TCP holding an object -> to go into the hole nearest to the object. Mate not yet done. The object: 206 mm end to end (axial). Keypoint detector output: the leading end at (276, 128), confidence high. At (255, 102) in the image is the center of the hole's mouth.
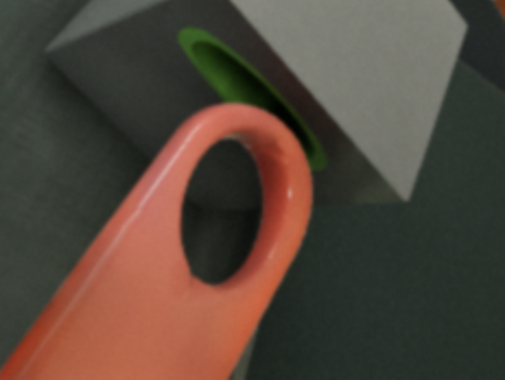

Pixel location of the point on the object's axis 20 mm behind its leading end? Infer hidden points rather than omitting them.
(206, 249)
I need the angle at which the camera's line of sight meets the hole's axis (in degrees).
59
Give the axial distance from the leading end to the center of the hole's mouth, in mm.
3.3
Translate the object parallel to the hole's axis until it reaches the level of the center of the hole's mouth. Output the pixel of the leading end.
(285, 110)
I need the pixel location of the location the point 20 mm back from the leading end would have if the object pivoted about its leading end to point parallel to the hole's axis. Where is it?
(209, 252)
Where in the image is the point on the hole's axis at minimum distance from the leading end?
(245, 119)
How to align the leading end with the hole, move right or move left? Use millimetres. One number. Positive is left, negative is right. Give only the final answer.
4.6
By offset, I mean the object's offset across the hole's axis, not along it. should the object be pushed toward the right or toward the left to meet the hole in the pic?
toward the left
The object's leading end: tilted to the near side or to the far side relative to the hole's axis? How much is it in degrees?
0 degrees
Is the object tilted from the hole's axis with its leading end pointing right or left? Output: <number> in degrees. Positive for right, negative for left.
1
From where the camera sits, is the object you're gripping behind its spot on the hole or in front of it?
In front
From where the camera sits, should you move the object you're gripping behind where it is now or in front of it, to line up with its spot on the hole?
Behind
